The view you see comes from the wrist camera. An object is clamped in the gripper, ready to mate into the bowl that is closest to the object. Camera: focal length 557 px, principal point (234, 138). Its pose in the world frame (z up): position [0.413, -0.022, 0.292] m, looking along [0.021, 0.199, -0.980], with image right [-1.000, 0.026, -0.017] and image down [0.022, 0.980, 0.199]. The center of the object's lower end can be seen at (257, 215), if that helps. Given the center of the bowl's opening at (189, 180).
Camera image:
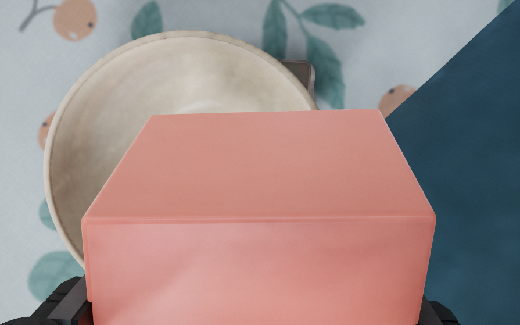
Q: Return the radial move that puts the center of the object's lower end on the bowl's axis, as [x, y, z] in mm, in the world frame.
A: [26.5, -2.1, 0.0]

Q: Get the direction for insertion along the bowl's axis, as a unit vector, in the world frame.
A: [0.00, 0.00, -1.00]

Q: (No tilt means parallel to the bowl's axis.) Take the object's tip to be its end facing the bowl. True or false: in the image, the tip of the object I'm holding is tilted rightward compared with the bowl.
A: True

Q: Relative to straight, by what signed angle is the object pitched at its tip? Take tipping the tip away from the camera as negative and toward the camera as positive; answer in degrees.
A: +10°

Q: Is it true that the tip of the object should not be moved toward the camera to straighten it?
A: Yes

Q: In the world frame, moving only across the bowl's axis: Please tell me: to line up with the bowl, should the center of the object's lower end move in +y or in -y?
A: -y

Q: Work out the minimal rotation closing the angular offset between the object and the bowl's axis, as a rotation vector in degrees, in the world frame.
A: [10, -4, 0]

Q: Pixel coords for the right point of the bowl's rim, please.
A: (329, 199)

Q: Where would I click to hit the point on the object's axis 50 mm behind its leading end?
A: (250, 313)

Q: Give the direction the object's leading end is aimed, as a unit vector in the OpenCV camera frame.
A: [0.07, -0.36, 0.93]

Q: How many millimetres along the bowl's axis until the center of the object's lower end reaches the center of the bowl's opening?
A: 37.6 mm

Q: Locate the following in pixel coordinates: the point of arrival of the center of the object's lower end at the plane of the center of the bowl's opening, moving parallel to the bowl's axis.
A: (255, 184)
